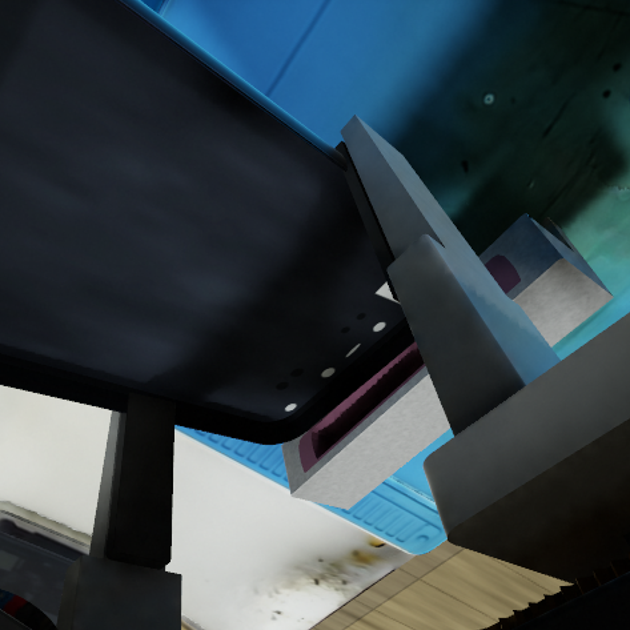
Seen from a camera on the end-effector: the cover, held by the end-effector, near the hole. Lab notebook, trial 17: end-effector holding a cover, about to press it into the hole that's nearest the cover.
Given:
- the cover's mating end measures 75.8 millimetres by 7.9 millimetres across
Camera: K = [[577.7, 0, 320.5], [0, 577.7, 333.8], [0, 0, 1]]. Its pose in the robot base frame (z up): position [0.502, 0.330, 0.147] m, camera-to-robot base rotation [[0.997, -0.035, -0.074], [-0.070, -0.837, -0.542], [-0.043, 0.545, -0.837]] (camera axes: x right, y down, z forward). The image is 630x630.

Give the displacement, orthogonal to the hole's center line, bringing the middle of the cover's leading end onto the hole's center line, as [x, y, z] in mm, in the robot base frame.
[-7.4, -3.2, -9.8]

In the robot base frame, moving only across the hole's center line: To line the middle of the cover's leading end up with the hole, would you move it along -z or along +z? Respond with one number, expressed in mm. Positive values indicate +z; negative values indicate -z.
-9.8

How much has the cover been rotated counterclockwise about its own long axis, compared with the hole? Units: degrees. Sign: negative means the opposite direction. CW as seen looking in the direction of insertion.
-1

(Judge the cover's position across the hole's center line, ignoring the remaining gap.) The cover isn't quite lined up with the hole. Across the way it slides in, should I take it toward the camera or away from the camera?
away

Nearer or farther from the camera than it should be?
nearer

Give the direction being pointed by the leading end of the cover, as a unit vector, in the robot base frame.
[0.62, -0.66, -0.42]

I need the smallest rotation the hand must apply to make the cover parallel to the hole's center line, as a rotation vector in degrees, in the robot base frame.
[-3, -6, 4]

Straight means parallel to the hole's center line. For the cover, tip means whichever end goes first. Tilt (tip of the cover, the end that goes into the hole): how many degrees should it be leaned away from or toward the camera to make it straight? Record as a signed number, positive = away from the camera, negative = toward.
-8°
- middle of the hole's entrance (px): x=393, y=372
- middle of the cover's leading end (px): x=373, y=362
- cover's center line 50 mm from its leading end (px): x=222, y=298
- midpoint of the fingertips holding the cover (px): x=242, y=289
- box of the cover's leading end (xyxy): [289, 270, 478, 442]
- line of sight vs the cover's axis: 42 degrees
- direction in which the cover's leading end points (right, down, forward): [0.69, 0.30, 0.66]
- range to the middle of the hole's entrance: 17.5 cm

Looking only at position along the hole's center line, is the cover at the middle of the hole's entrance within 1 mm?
no
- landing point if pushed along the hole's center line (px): x=421, y=383
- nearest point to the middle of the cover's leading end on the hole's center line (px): x=346, y=352
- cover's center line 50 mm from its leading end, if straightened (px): x=209, y=291
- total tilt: 8 degrees
